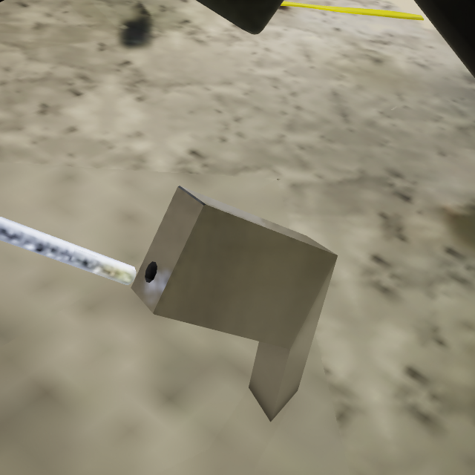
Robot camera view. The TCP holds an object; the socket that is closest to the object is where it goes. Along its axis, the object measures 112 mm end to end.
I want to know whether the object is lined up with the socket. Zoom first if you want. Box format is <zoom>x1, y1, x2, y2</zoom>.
<zoom>60, 210, 200, 350</zoom>
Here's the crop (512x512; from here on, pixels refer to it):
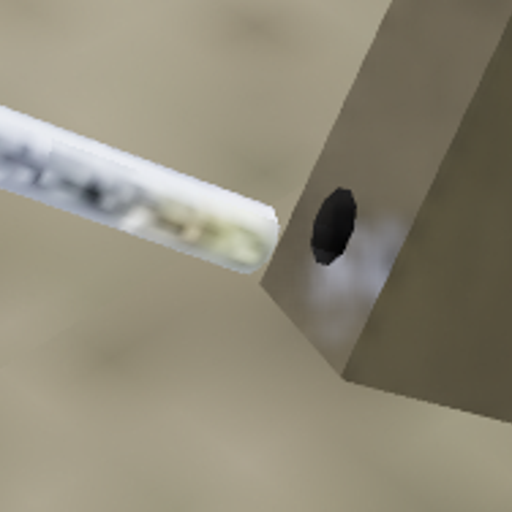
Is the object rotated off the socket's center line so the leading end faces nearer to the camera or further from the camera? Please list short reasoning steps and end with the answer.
If it were straight, the object would be seen about 62° from end-on
It's seen about 60° from end-on
Its rear end leans 62 - 60 = 2° nearer to the camera, so its leading end points further from the camera
Final answer: Further
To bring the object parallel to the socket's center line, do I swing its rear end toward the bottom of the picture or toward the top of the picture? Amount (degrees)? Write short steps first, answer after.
Leading end at (260, 241)
20 mm back along its center line: (59, 168)
If it were straight, that would be at (51, 181)
The difference has a component of 14.8 px toward the top of the picture
At about 12.29 px/mm, that's 14.8 / 12.29 = 1.2 mm
Its rear end leans asin(1.2 / 20) = 3° that way, so its leading end points toward the bottom of the picture
Final answer: Down, 3°
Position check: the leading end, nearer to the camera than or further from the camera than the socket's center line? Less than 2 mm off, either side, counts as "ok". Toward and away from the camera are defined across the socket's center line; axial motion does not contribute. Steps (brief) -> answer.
Leading end at (260, 241), socket at (333, 226)
Gap along the axis ≈ 4.8 mm
Pushed straight in, it lands at (307, 255)
Its miss has a component of 16.3 px further from the camera
Scale that way ≈ 5.75 px/mm
Offset = 16.3 / 5.75 = 2.8 mm
Final answer: Further
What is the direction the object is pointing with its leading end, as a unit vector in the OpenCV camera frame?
[0.73, 0.33, 0.60]
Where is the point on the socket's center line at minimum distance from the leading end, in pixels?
(286, 212)
